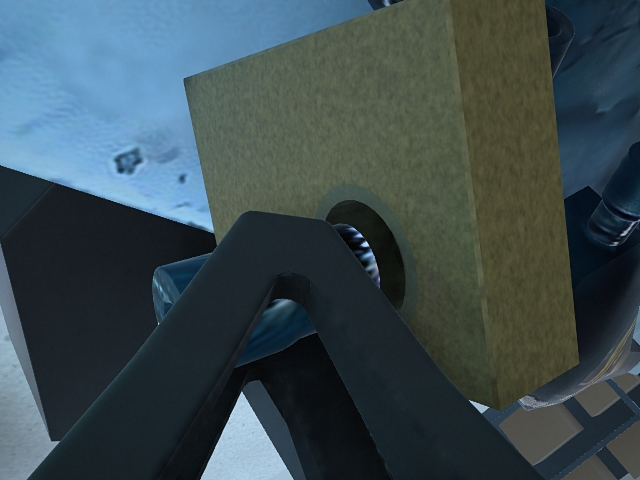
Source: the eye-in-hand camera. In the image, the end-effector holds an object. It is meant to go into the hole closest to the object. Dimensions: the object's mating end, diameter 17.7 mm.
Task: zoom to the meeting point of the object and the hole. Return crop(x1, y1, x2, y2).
crop(230, 130, 510, 410)
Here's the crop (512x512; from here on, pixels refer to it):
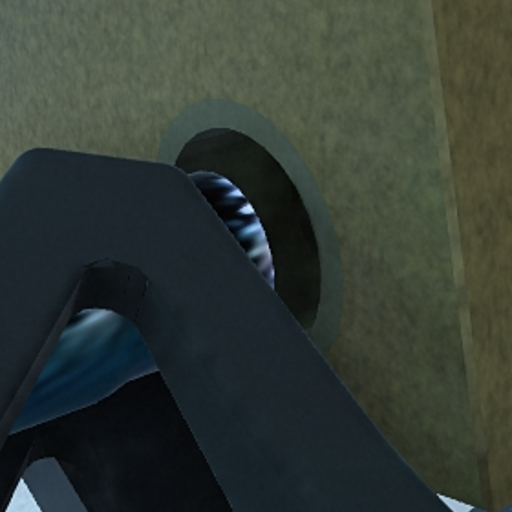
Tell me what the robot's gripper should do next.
Swing the object's rear end 3° toward the viewer, pivoting on its leading end. Then push it straight in.
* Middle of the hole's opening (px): (238, 243)
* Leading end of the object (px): (223, 253)
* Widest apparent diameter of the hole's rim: 238 px
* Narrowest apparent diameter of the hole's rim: 138 px
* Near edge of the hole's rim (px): (310, 218)
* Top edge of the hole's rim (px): (199, 131)
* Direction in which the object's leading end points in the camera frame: [0.84, -0.23, 0.49]
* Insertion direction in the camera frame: [0.80, -0.25, 0.54]
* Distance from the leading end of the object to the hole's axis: 0 mm
